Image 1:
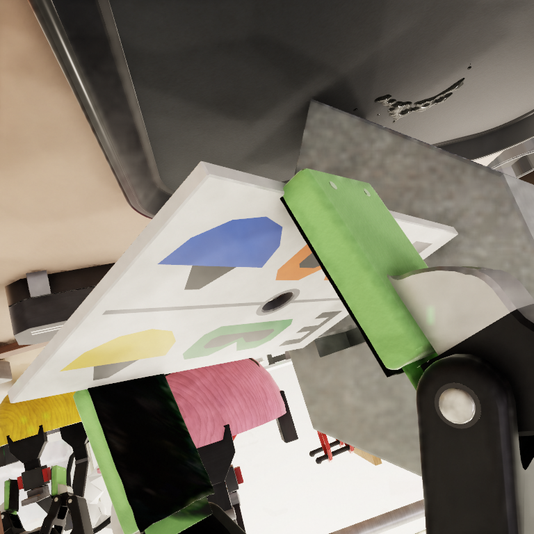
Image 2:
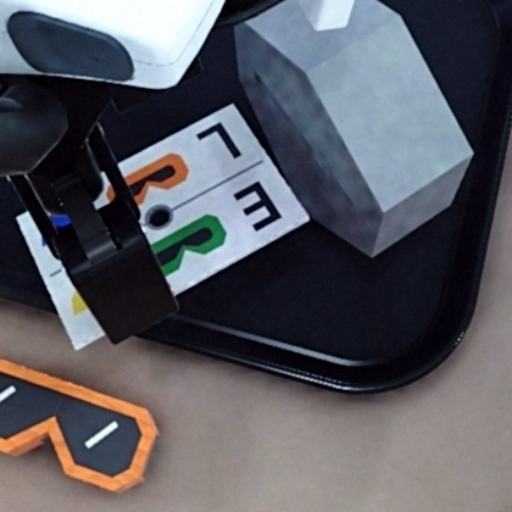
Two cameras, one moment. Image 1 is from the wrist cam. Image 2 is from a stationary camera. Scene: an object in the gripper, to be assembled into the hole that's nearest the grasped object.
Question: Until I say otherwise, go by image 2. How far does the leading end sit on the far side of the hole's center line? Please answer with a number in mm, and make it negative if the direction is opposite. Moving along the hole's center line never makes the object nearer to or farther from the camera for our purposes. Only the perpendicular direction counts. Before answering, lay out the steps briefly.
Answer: Image 2: leading end at [269, 159], hole at [302, 138]
Image 1: leading end at [370, 293], hole at [393, 320]
Let g be the gap along the axis, d the offset away from image 2's camera, and s the offset downward in image 2
s ≈ 0.1 mm
In image 2 it looks 17.4 mm out along the axis: 0.97 g + 0.23 d = 17.4
In image 1 it looks -10.9 mm across the axis (down is positive): -0.98 d - 0.22 s = -10.9
Solving: g = 15.3 mm, d = 11.1 mm
Answer: 11.1
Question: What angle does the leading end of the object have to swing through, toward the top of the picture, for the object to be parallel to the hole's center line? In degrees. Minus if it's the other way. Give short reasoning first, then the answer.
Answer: Leading end at [269, 159]
50 mm back along its center line: [169, 213]
If it were straight, that would be at [173, 219]
The difference has a component of 7.1 px toward the top of the picture
At about 2.3 px/mm, that's 7.1 / 2.3 = 3.1 mm
Its tail end leans asin(3.1 / 50) = 4° that way, so its leading end points toward the bottom of the picture
Answer: 4
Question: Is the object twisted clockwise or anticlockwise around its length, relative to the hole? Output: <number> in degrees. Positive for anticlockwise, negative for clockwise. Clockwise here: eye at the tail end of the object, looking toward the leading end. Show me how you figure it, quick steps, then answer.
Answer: Across its leading end, its midline runs from [233, 105] to [308, 218]
Matched to the hole, that would run from [231, 96] to [310, 225]
So it's rolled about 13° anticlockwise
Answer: 13
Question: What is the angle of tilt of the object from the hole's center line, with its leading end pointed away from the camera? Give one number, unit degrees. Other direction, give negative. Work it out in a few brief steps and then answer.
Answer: If it were straight, the object would be seen about 79° from end-on
It's seen about 82° from end-on
Its tail end leans 82 - 79 = 3° further from the camera, so its leading end points nearer to the camera
Answer: -3
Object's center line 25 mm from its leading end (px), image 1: [334, 295]
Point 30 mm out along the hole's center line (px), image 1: [350, 330]
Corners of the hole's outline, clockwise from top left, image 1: [313, 339], [488, 271], [498, 295], [319, 357]
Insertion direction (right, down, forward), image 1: [0.67, -0.03, 0.74]
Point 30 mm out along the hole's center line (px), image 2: [245, 174]
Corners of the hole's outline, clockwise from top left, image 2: [253, 69], [354, 204], [353, 210], [254, 77]
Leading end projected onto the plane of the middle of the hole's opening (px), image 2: [297, 141]
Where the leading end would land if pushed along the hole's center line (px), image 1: [391, 290]
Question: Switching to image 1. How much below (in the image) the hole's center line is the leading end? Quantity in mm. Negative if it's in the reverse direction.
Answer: -11.0
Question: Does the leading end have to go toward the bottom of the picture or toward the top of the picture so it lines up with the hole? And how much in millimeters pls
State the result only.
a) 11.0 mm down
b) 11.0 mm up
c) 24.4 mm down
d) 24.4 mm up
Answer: a
